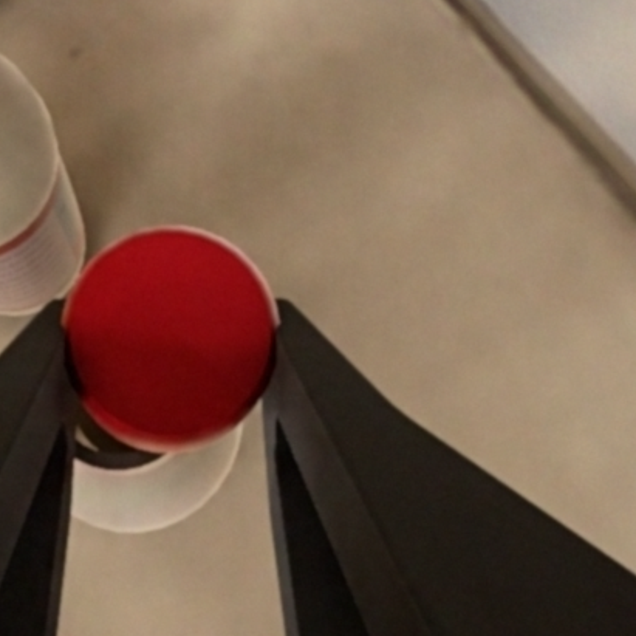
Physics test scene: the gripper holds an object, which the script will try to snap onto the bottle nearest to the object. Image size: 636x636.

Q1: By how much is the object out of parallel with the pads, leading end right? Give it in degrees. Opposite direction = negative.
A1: 0

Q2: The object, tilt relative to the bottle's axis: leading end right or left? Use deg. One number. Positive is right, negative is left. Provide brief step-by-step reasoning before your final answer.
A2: Leading end at (169, 346)
10 mm back along its center line: (170, 335)
If it were straight, that would be at (170, 334)
The difference has a component of 0.0 px left
At about 8.7 px/mm, that's 0.0 / 8.7 = 0.0 mm
Its top leans asin(0.0 / 10) = 0° that way
Answer: 0

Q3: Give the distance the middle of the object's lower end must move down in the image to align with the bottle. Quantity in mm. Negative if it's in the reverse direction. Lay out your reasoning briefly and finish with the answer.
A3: Leading end at (169, 346), bottle at (119, 383)
Gap along the axis ≈ 5.2 mm
Pushed straight on, it lands at (169, 352)
Its miss has a component of 31.3 px up in the image
Scale that way ≈ 7.92 px/mm
Offset = 31.3 / 7.92 = 4.0 mm
Answer: 4.0

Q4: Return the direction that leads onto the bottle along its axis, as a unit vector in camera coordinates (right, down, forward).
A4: [-0.02, 0.36, 0.93]

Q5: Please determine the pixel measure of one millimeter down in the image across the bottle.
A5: 8.0

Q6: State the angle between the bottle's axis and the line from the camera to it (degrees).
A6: 6

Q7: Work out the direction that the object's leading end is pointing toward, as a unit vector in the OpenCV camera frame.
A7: [-0.02, 0.35, 0.94]

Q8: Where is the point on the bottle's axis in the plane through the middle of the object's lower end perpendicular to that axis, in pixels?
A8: (117, 379)

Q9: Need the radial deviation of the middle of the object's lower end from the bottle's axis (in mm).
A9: 7.6
